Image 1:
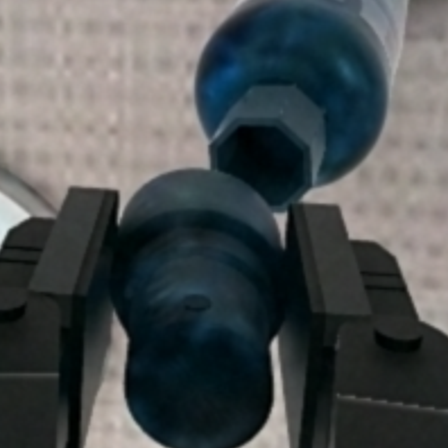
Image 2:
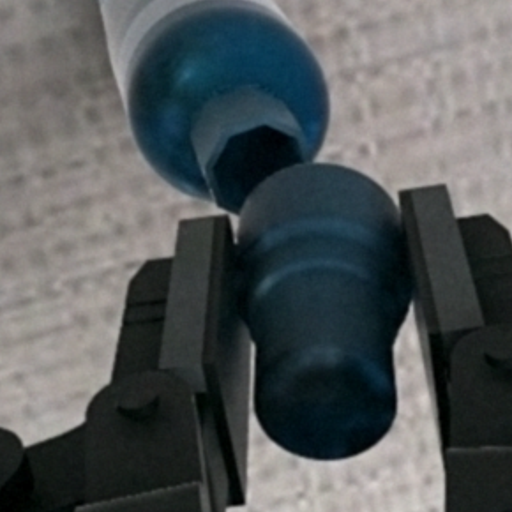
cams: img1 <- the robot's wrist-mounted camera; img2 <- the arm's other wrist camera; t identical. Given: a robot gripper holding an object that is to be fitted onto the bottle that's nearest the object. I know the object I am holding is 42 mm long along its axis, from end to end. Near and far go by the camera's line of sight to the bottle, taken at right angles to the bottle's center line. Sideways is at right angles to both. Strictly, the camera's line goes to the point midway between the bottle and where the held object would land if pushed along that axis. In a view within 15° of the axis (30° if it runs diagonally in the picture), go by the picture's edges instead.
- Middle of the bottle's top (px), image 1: (260, 167)
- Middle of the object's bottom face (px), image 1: (199, 242)
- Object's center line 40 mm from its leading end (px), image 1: (190, 381)
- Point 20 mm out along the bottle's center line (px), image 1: (237, 219)
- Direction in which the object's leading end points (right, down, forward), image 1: [0.06, -0.28, 0.96]
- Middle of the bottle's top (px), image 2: (260, 169)
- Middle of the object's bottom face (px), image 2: (321, 232)
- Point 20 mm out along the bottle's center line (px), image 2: (282, 214)
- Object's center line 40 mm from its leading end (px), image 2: (334, 401)
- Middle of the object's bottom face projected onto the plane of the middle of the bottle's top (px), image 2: (283, 165)
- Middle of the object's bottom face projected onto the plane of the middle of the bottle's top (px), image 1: (237, 163)
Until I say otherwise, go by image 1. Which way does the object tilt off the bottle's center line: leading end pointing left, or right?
Left
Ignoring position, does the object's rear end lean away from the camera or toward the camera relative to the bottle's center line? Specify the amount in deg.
Toward, 9°
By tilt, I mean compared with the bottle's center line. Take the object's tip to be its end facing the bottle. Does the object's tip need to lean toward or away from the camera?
It needs to lean toward the camera.
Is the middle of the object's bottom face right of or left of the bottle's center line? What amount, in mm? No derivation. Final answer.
Left, 3.9 mm
